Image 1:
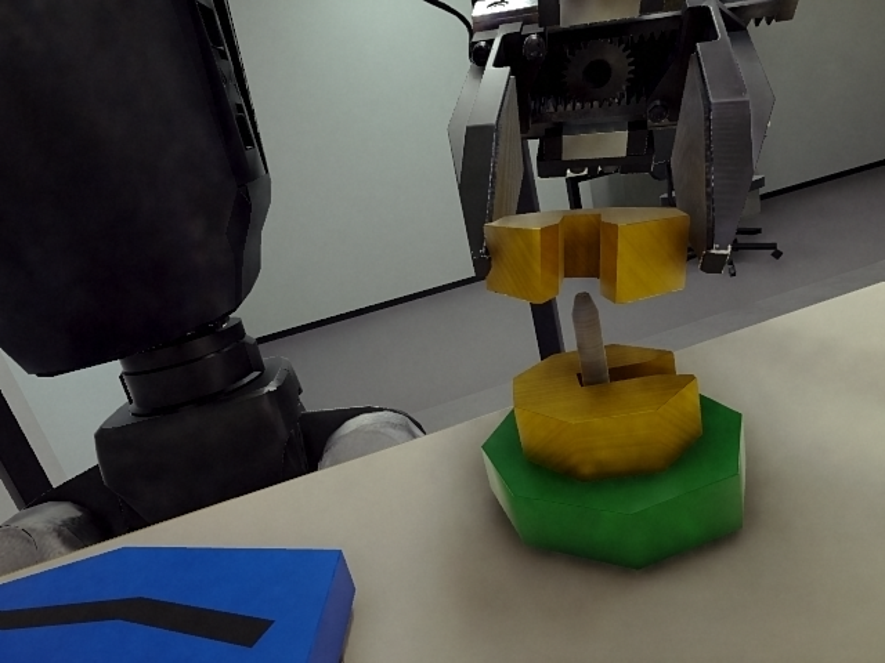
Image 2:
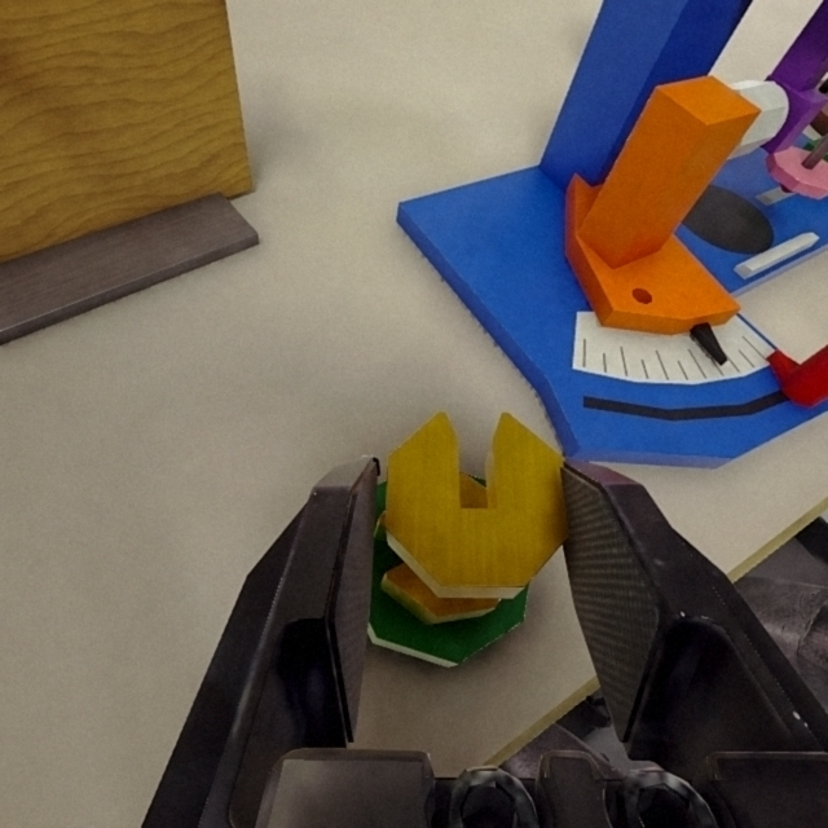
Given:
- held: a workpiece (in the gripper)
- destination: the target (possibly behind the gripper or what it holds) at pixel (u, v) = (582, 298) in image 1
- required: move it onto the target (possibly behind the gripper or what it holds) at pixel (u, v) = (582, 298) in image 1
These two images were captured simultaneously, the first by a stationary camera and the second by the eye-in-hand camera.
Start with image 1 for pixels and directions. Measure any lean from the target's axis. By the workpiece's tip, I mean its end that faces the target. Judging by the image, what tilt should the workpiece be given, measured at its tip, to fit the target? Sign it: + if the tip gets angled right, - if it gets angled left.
9°
